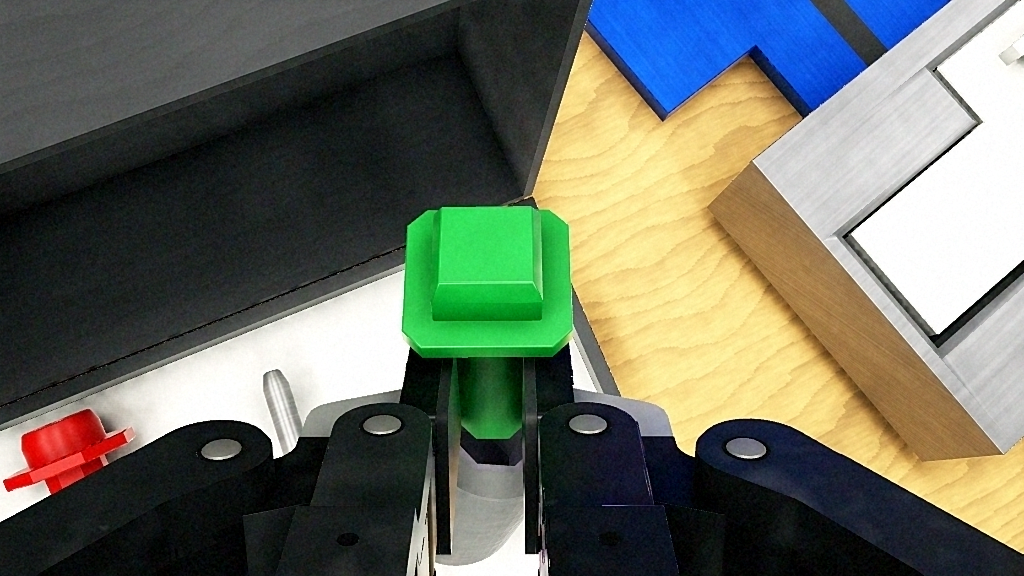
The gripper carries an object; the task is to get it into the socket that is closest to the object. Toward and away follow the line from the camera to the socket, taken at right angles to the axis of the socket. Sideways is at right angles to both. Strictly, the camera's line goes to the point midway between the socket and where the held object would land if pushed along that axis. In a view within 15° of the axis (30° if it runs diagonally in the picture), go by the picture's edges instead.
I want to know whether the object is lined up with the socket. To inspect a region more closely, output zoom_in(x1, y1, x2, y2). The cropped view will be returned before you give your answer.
zoom_in(330, 180, 710, 560)
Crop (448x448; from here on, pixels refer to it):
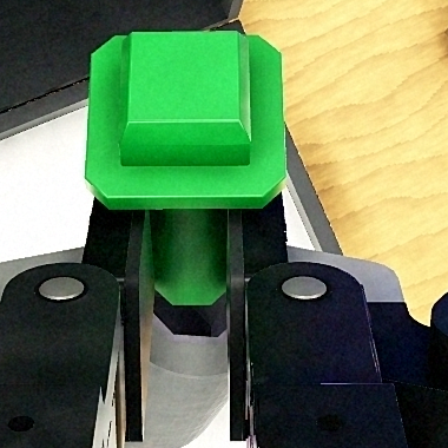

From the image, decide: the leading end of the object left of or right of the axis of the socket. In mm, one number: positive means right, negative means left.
-1.9

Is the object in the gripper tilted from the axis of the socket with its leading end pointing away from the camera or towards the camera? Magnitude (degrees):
0 degrees

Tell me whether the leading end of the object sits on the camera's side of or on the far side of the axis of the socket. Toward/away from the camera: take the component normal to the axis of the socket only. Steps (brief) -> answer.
Leading end at (192, 264), socket at (195, 284)
Gap along the axis ≈ 13.3 mm
Pushed straight in, it lands at (175, 296)
Its miss has a component of 19.9 px towards the camera
Scale that way ≈ 6.11 px/mm
Offset = 19.9 / 6.11 = 3.3 mm
Final answer: Camera's side

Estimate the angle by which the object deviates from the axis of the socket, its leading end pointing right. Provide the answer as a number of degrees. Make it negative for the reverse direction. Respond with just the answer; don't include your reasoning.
13

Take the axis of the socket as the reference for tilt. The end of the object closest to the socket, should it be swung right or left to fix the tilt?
It should be swung left.

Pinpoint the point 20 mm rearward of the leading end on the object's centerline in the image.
(189, 193)

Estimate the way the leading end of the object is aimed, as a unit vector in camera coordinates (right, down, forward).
[0.01, 0.55, 0.84]

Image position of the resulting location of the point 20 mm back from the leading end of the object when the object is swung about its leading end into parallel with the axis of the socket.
(221, 208)

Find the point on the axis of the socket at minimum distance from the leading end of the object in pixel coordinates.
(213, 252)
